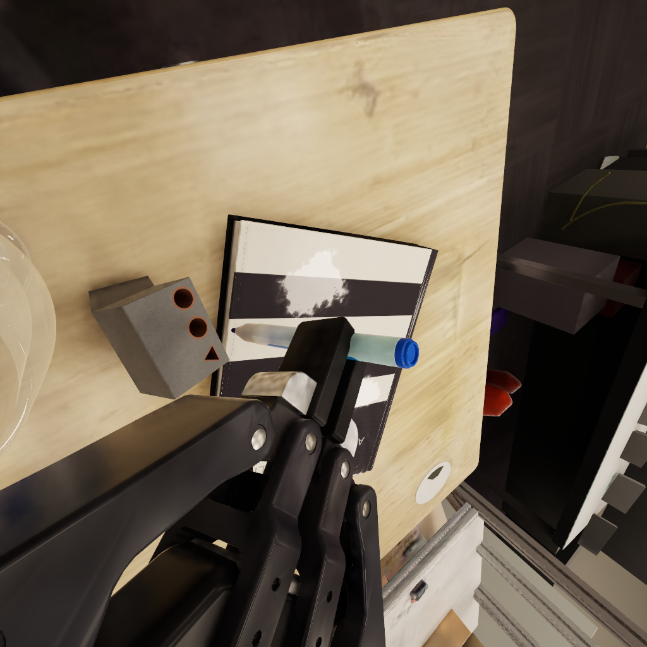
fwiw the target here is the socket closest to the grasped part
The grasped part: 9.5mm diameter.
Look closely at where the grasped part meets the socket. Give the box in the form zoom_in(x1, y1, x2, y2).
zoom_in(140, 250, 270, 380)
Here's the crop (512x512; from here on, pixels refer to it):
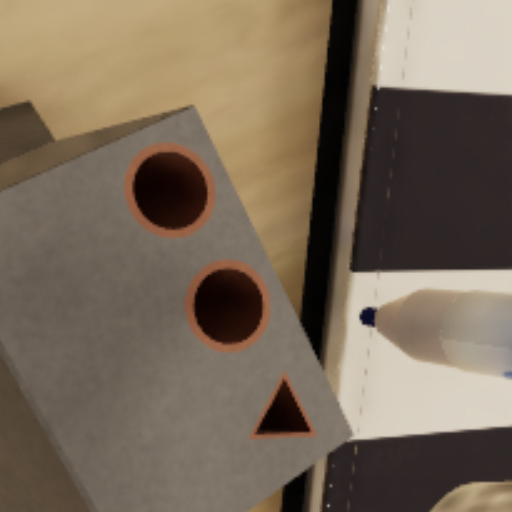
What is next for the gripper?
Swing the grasped part's back end 6° toward the top of the picture and 2° away from the viewer, pivoting on its leading end. Shift the grasped part 2.5 mm toward the top of the picture. Then slide it straight in.
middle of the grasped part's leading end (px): (364, 316)
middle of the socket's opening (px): (229, 306)
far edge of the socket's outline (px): (263, 304)
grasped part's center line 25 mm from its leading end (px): (490, 332)
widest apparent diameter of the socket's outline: 76 px
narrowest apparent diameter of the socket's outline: 69 px
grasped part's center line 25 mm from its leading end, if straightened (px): (495, 308)
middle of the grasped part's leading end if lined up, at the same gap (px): (363, 296)
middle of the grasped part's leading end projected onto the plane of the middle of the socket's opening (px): (229, 323)
